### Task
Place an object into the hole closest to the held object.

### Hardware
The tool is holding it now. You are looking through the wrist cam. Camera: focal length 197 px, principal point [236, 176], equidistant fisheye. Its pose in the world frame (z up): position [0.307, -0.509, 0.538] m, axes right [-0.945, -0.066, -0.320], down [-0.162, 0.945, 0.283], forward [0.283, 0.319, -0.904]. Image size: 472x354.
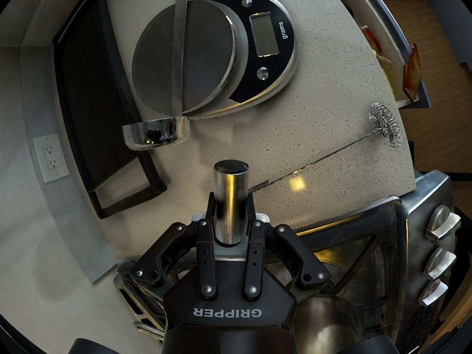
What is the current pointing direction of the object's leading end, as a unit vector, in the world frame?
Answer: [0.02, 0.99, -0.16]
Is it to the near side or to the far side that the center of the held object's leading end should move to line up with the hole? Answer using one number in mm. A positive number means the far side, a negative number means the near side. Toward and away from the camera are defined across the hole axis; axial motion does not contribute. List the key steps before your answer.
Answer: Leading end at [230, 233], hole at [228, 235]
Gap along the axis ≈ 3.8 mm
Pushed straight in, it lands at [230, 236]
Its miss has a component of 0.2 px to the near side
Scale that way ≈ 0.7 px/mm
Offset = 0.2 / 0.7 = 0.3 mm
Final answer: 0.3
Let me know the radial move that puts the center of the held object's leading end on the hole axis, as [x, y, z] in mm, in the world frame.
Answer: [2.0, 0.1, 0.5]
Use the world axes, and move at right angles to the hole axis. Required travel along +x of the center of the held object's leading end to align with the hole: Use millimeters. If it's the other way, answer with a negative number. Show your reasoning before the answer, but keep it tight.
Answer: Move right ≈ -2.1 mm, along [-0.92, -0.11, -0.39]
Move to the far side ≈ 0.3 mm, along [0.40, -0.25, -0.88]
x: -2.1 × -0.92 + 0.3 × 0.4 = 2.1 mm
Final answer: 2.1
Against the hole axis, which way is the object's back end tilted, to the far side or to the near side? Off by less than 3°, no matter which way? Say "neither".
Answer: Far side
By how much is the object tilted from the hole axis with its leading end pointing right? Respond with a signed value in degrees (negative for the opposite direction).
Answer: -4
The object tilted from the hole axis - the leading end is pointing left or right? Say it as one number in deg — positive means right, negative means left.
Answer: -4
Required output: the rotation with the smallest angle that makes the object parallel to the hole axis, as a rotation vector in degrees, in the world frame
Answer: [-6, 0, 1]
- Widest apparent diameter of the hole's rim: 29 px
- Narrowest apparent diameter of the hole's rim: 22 px
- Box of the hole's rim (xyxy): [213, 225, 243, 247]
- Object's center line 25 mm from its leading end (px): [230, 215]
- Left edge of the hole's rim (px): [213, 236]
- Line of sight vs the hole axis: 40°
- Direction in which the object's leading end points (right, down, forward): [-0.03, 0.88, 0.47]
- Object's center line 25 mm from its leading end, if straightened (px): [229, 217]
